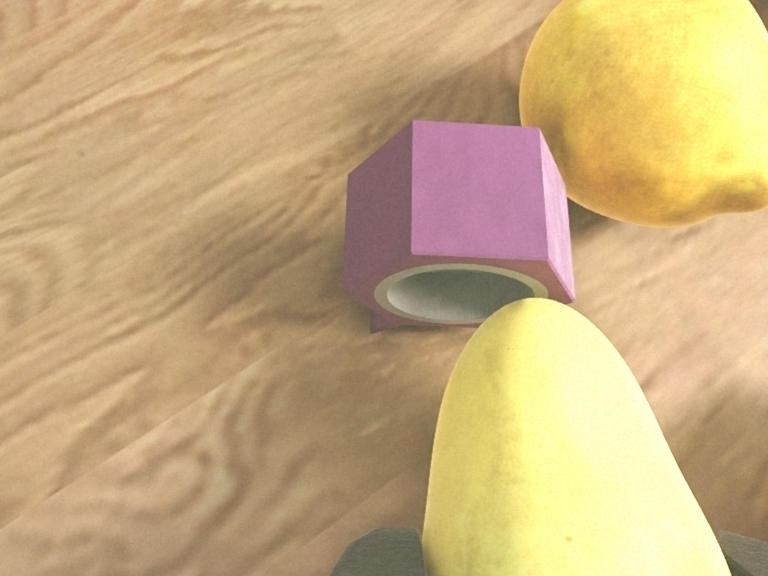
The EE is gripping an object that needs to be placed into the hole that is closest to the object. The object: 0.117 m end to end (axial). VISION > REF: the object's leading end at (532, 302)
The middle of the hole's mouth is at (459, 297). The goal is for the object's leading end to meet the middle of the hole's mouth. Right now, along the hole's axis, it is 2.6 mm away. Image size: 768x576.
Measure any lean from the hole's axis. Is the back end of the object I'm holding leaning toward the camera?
Yes.
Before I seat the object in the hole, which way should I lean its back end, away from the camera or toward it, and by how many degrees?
Away from the camera, by 3 degrees.
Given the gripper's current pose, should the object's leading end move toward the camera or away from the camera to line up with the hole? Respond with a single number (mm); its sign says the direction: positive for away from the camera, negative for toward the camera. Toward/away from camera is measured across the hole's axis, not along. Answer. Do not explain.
1.8
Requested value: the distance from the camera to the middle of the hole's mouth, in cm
15.9 cm
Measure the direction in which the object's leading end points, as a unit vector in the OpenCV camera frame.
[0.03, -0.91, 0.41]
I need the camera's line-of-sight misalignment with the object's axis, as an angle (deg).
67
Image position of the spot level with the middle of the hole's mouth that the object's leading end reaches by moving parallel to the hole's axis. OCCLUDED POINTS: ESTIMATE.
(531, 292)
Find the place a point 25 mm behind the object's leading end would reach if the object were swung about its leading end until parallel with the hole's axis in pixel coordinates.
(538, 406)
